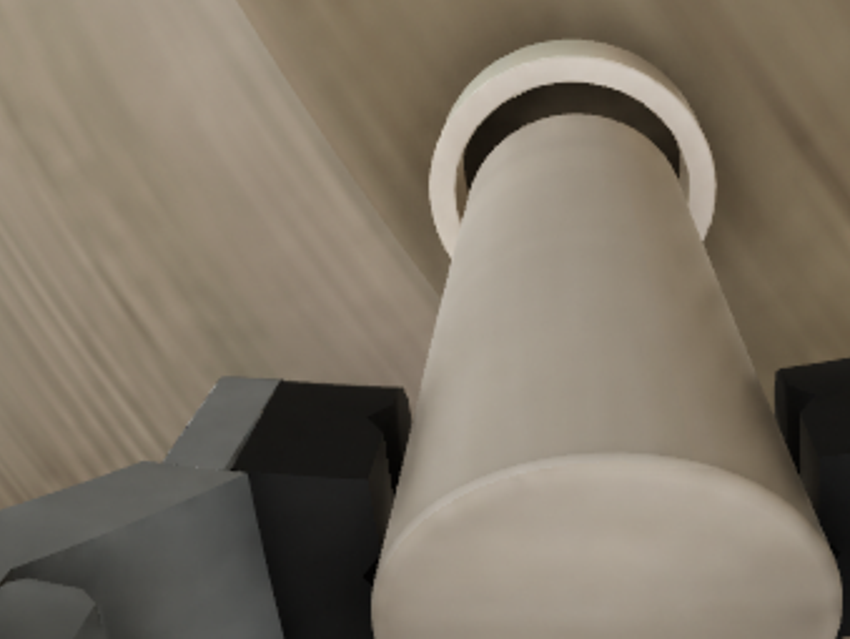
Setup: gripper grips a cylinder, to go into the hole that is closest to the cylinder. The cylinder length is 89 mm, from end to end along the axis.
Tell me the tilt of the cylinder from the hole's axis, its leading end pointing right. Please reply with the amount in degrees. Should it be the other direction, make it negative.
0

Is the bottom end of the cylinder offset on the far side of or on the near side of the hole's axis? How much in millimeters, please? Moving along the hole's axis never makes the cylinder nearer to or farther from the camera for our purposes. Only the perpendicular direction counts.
Far side, 1.7 mm

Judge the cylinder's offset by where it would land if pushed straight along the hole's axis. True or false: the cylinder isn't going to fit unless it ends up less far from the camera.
True

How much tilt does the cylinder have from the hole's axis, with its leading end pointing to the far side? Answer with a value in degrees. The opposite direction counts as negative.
-1

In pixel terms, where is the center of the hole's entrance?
[572, 193]

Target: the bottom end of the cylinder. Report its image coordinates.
[575, 213]

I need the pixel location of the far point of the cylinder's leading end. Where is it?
[578, 309]

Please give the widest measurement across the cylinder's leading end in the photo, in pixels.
215 px

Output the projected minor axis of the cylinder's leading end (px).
195 px

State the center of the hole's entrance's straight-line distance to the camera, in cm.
15.7 cm

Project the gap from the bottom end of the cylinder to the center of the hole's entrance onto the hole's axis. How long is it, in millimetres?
4.1 mm

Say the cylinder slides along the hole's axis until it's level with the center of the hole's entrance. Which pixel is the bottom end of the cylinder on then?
[574, 204]

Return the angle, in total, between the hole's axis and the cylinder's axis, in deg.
1°
